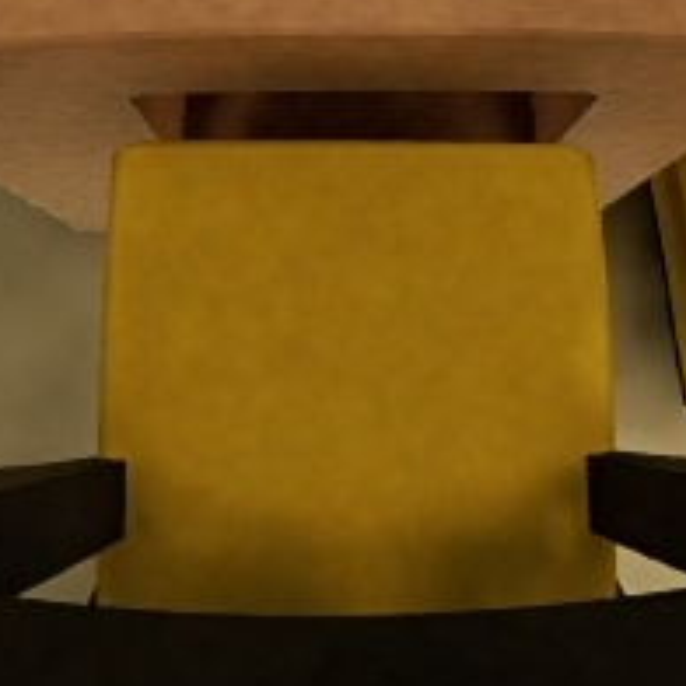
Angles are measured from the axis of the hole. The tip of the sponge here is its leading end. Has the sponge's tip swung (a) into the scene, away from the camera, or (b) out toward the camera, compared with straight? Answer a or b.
a
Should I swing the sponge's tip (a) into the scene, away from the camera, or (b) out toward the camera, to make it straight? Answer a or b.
b
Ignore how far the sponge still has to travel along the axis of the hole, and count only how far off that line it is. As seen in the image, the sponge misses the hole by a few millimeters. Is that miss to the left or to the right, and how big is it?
To the left, 1.7 mm
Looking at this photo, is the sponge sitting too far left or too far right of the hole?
It's sitting too far left.
